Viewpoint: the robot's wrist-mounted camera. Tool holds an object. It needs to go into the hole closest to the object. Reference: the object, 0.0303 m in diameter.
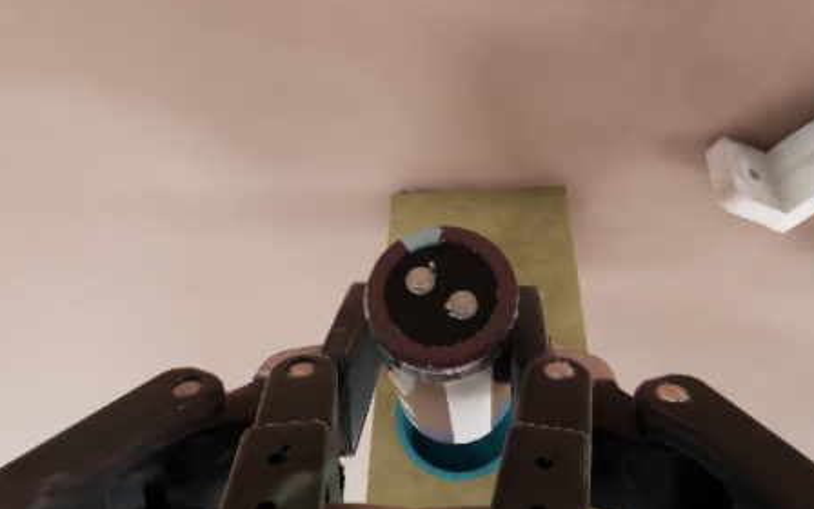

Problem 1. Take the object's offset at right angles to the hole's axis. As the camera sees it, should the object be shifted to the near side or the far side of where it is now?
the near side

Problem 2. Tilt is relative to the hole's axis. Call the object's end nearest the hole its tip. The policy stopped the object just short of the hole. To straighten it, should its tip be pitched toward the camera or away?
Its tip should be pitched toward the camera.

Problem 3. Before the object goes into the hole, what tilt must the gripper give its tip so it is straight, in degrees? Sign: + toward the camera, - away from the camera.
+6°

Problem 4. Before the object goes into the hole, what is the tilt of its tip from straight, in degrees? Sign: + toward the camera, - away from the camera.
-6°
